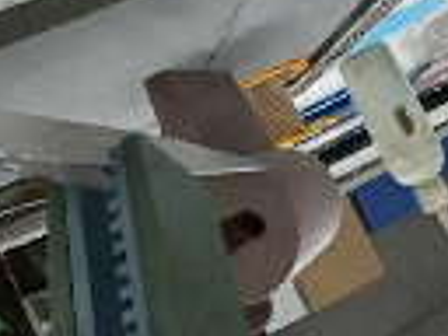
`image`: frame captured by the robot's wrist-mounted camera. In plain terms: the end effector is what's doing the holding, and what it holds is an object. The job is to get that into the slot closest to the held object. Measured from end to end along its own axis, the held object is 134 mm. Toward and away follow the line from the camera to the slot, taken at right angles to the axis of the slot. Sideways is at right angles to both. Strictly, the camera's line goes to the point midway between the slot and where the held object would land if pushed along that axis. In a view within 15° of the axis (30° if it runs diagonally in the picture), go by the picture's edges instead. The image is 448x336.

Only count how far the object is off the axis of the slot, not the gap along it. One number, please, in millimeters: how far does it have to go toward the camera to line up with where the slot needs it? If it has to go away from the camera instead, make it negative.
-11.2 mm

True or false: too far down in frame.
False

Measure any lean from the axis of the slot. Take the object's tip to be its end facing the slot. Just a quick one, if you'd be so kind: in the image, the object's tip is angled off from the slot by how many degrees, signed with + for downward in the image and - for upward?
+10°

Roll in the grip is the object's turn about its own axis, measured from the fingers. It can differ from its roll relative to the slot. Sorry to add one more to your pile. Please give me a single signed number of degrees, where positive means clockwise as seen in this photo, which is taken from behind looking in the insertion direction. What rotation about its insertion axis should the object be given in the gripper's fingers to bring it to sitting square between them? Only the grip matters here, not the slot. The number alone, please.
5

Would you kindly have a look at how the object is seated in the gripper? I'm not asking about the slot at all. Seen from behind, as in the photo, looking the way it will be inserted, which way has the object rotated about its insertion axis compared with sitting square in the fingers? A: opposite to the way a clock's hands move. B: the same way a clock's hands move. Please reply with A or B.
A
